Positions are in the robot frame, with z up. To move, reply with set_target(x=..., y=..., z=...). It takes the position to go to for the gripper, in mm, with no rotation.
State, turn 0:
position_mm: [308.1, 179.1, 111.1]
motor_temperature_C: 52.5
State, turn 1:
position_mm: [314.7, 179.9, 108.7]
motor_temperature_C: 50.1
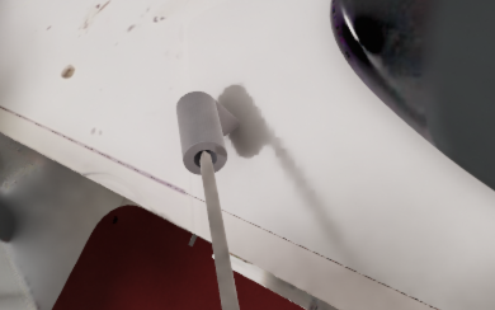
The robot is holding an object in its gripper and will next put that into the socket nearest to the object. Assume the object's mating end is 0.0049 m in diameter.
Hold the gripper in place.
set_target(x=314.7, y=179.9, z=108.7)
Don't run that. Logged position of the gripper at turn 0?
[308.1, 179.1, 111.1]
